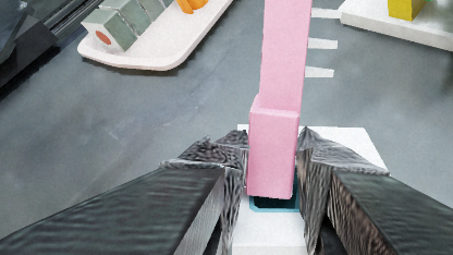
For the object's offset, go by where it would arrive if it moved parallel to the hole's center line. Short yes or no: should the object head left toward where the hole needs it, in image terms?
No
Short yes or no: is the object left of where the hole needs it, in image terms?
Yes
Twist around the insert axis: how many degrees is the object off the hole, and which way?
9°, clockwise
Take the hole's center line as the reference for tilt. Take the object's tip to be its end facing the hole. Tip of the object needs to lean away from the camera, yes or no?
Yes
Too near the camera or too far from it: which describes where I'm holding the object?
Too near the camera.
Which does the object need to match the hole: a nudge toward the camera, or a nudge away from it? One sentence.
It needs a nudge away from the camera.
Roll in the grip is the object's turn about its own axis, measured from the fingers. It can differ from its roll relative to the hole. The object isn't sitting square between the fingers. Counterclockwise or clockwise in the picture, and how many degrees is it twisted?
Clockwise, 5°
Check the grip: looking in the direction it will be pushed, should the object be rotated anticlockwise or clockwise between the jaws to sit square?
It should be rotated anticlockwise between the jaws.
